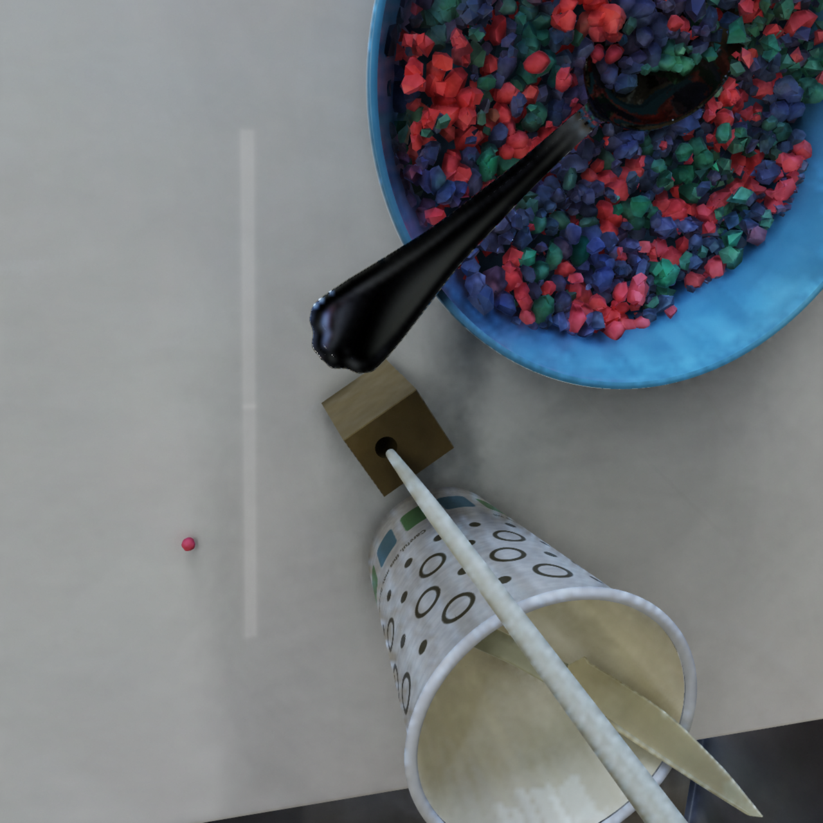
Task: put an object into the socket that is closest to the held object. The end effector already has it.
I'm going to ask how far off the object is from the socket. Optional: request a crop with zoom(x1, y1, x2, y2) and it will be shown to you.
zoom(340, 410, 440, 510)
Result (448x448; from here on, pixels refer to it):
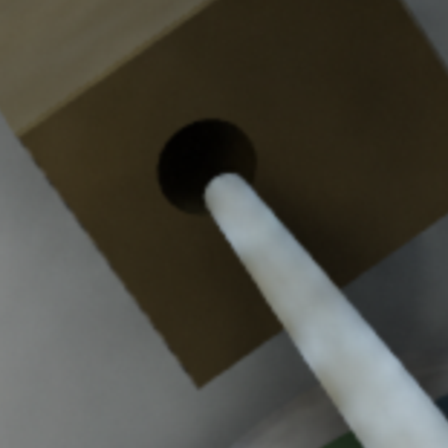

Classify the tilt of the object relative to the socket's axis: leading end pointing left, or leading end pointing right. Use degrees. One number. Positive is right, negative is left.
0

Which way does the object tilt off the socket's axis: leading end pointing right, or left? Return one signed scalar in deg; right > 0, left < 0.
0

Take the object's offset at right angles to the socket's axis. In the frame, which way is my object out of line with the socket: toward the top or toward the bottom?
bottom

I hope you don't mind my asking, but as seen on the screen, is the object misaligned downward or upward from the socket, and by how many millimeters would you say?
Downward, 1.3 mm

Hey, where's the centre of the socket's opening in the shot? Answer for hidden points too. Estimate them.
[207, 167]

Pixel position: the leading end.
[225, 193]

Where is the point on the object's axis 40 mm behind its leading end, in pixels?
[386, 409]

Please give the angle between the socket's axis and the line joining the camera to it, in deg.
24°

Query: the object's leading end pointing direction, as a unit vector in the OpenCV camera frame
[-0.28, -0.29, 0.92]

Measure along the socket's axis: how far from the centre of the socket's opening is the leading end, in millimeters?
2.2 mm

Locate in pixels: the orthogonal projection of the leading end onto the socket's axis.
[214, 177]

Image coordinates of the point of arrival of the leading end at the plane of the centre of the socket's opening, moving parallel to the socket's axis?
[218, 183]
